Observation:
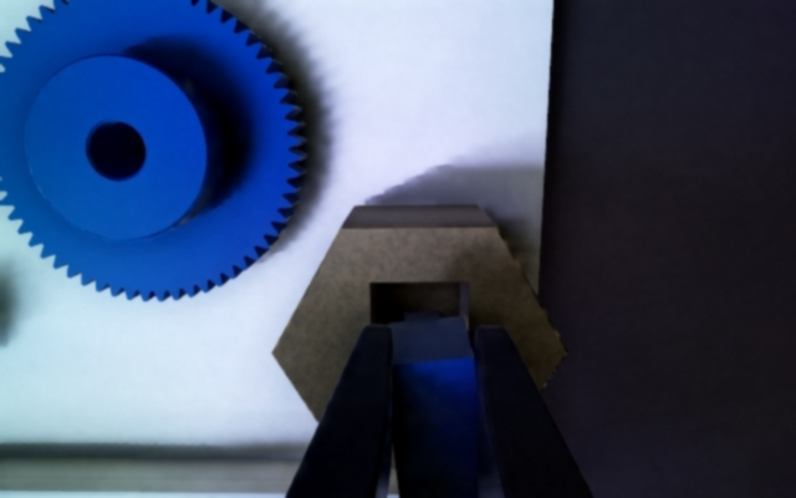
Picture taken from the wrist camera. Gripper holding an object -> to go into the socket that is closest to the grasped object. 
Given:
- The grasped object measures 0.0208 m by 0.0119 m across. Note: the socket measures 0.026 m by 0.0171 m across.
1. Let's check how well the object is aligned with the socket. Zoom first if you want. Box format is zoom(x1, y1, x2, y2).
zoom(270, 210, 500, 440)
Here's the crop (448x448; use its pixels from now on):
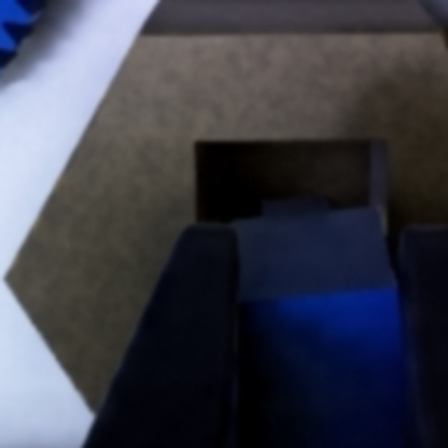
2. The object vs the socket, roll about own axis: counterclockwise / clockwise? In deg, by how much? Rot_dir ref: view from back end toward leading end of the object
counterclockwise, 6°
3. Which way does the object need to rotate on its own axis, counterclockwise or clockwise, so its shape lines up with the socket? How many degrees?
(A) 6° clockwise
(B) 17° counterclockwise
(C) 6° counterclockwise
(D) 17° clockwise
A
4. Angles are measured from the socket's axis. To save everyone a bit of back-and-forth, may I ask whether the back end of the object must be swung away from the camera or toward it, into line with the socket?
Toward
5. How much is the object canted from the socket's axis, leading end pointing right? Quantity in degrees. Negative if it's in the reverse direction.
2
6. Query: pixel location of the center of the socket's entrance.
[291, 279]
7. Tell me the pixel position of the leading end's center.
[315, 282]
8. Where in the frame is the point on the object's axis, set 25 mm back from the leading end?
[322, 429]
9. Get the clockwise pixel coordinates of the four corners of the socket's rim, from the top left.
[194, 140], [387, 139], [384, 411], [200, 413]
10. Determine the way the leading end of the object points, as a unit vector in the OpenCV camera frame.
[0.04, -0.23, 0.97]
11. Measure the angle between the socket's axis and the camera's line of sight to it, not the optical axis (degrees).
21°
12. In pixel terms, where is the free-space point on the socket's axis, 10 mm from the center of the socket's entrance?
[294, 324]
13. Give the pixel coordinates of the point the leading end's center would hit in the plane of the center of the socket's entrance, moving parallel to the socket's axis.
[315, 280]
